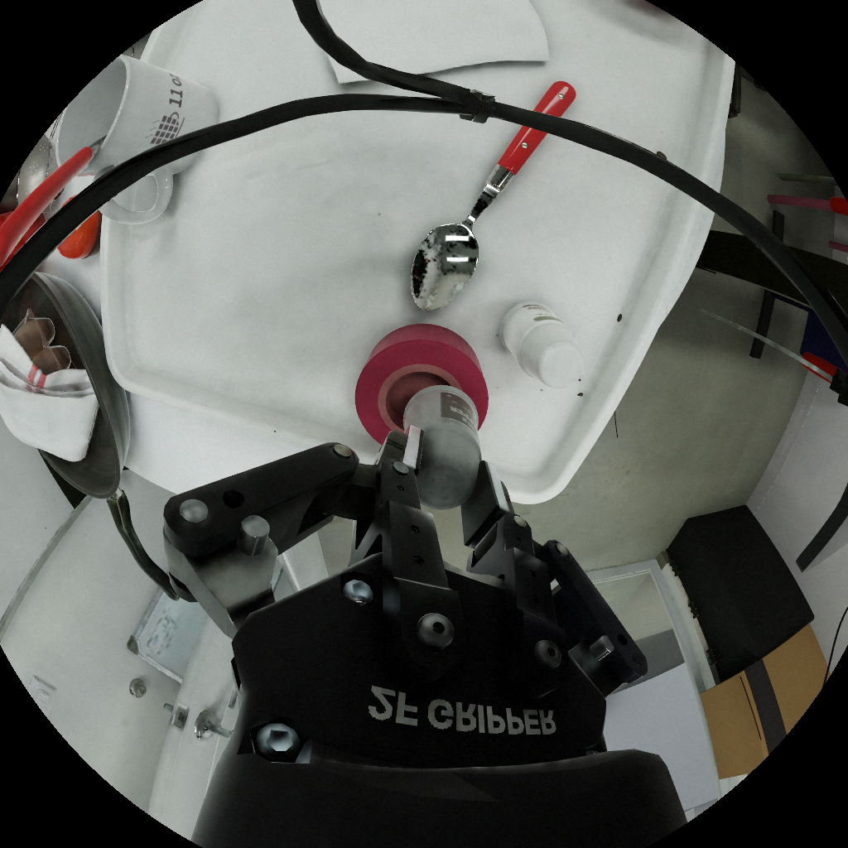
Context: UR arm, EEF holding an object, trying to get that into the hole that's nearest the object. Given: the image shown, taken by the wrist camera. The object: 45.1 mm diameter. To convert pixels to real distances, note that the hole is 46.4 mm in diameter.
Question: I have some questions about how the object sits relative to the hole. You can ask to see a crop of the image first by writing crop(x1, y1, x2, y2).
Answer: crop(270, 280, 550, 560)
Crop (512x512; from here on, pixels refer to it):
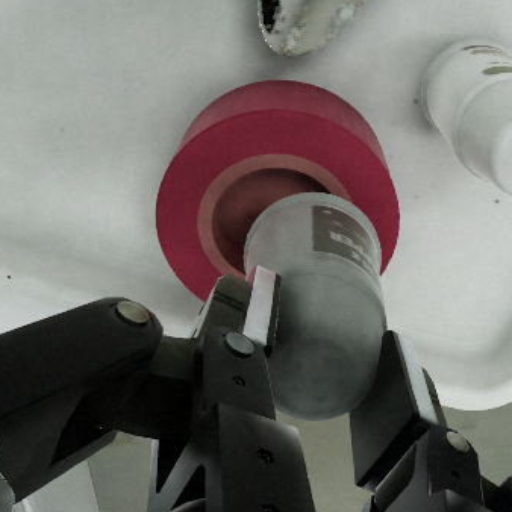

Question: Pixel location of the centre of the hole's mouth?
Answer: (276, 228)

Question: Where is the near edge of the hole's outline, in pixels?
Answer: (277, 167)

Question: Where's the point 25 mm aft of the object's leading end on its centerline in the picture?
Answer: (313, 288)

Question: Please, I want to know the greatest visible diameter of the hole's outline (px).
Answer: 131

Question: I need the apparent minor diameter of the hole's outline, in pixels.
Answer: 114

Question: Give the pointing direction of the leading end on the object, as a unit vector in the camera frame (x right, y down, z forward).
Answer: [0.04, -0.38, 0.93]

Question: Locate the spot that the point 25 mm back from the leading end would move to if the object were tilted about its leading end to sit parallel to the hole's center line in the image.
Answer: (313, 301)

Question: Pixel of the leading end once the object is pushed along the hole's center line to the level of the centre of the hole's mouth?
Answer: (311, 232)

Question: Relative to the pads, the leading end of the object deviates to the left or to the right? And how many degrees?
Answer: 0°

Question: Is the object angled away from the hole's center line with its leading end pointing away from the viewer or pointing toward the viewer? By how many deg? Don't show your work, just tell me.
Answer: 10° away

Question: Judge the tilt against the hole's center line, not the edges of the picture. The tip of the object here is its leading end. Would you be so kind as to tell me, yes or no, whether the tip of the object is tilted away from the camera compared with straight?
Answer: Yes

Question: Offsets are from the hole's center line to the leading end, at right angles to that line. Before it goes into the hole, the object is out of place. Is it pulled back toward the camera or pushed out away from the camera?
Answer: Pushed out

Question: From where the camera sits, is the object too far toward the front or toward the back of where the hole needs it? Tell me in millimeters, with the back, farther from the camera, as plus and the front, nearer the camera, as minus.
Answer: +1.4 mm
